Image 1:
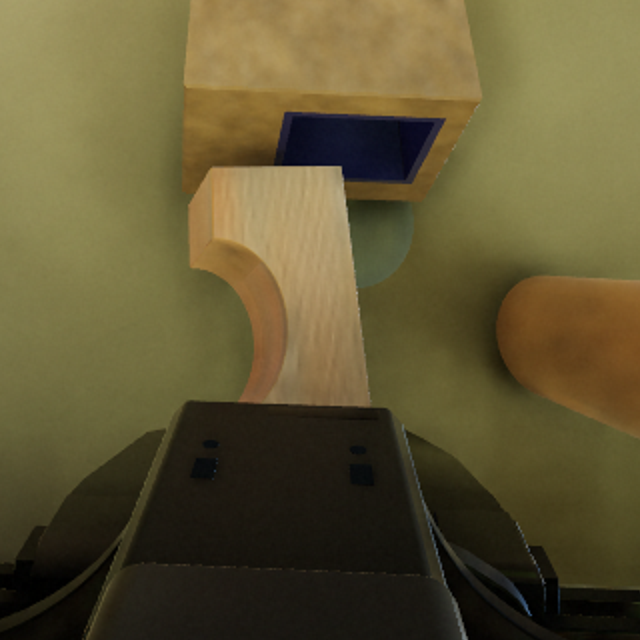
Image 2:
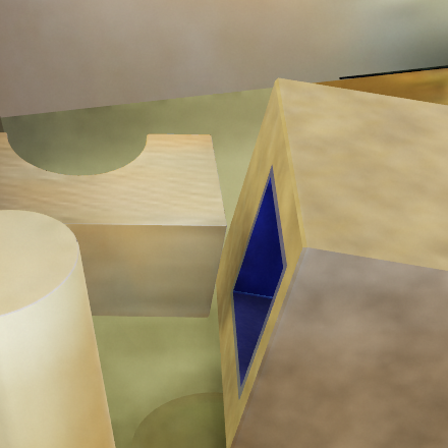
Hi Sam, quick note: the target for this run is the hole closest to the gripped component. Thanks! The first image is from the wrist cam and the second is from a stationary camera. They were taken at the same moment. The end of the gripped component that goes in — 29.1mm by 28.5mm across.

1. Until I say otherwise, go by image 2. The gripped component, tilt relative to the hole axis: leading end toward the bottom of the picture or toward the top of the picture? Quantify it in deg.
9 degrees up

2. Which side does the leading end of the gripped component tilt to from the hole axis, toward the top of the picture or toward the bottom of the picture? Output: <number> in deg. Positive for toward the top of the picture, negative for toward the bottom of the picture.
9

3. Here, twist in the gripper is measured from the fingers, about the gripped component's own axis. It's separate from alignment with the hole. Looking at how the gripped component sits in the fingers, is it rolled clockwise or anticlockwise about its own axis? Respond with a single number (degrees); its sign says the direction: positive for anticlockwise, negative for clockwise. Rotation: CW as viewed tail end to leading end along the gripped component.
-16

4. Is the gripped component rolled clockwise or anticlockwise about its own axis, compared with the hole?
Clockwise

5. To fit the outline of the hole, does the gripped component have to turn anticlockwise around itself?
Yes

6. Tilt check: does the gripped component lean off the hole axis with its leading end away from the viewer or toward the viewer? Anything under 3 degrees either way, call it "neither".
neither

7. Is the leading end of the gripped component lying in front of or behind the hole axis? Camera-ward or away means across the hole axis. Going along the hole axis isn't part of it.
Behind
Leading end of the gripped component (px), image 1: (261, 185)
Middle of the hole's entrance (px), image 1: (353, 150)
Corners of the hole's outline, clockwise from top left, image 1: (292, 116), (435, 122), (405, 180), (279, 175)
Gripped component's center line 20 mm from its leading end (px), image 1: (268, 281)
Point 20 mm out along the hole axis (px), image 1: (358, 237)
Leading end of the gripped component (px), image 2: (210, 226)
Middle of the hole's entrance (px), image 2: (255, 280)
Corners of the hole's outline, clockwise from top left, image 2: (270, 176), (283, 267), (240, 387), (232, 291)
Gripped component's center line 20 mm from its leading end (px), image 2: (119, 225)
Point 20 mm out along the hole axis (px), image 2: (159, 264)
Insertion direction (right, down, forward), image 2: [0.99, 0.17, -0.03]
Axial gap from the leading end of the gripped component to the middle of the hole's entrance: 8.1 mm
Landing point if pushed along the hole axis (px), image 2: (246, 232)
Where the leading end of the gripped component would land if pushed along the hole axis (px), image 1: (262, 151)

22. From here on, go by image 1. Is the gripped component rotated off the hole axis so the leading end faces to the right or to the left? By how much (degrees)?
5 degrees left

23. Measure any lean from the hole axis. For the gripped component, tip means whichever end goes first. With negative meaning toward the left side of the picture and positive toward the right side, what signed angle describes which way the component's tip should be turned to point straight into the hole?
+5°
